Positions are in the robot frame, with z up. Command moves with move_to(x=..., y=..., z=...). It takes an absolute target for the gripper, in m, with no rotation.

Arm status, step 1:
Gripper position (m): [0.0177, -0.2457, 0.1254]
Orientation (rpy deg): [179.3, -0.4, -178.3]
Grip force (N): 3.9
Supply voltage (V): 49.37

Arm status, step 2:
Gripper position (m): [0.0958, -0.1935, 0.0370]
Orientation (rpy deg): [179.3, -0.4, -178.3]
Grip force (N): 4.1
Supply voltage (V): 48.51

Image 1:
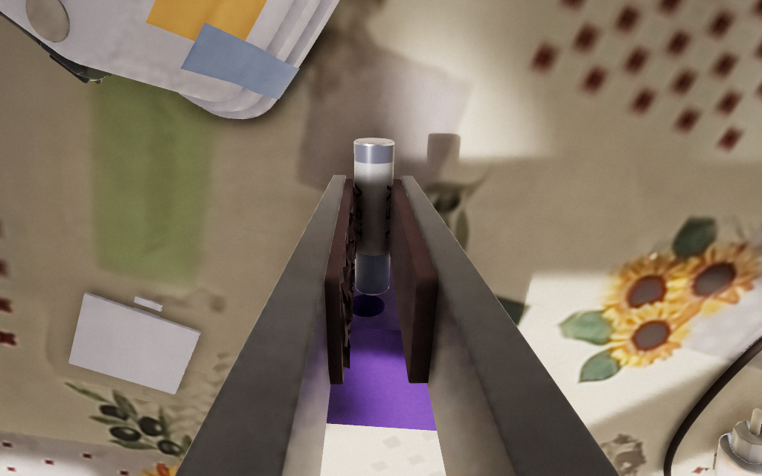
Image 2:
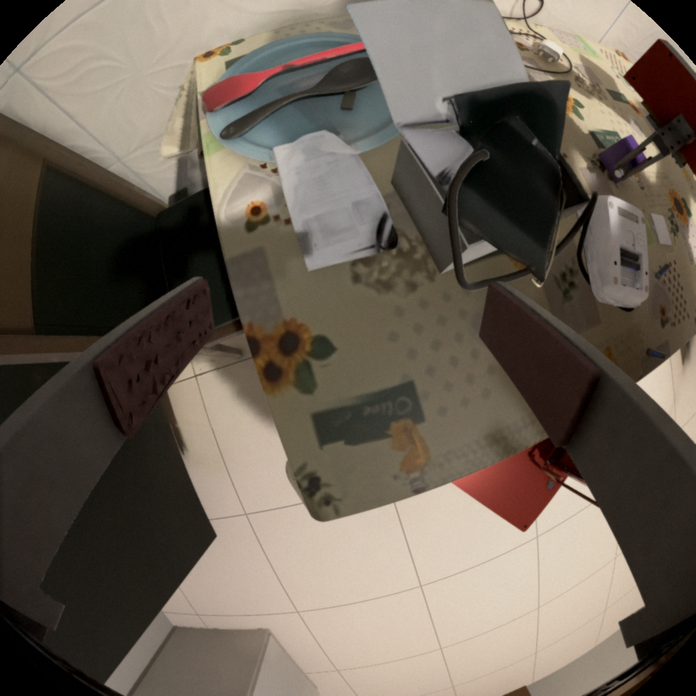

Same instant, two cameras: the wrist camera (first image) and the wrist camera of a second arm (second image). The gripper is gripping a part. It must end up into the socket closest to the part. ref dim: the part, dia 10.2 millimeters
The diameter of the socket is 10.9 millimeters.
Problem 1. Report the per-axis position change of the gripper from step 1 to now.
[0.0781, 0.0522, -0.0884]
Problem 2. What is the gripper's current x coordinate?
0.0958
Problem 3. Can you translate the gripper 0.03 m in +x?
move_to(x=0.1258, y=-0.1935, z=0.0370)
